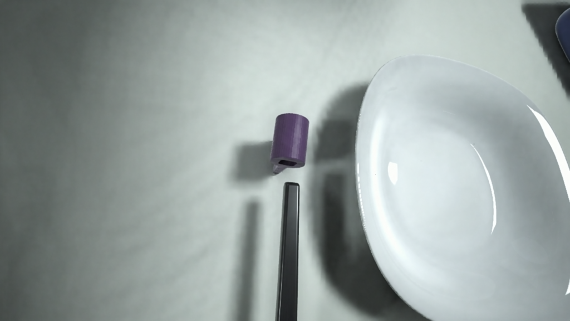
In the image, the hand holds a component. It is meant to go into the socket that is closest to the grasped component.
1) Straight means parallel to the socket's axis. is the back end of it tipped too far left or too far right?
right

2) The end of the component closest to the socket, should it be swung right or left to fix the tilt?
It should be swung right.

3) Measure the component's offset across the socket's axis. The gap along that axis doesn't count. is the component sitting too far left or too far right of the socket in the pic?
too far right

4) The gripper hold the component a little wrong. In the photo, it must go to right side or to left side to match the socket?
Left side

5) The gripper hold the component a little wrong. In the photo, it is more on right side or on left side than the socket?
Right side
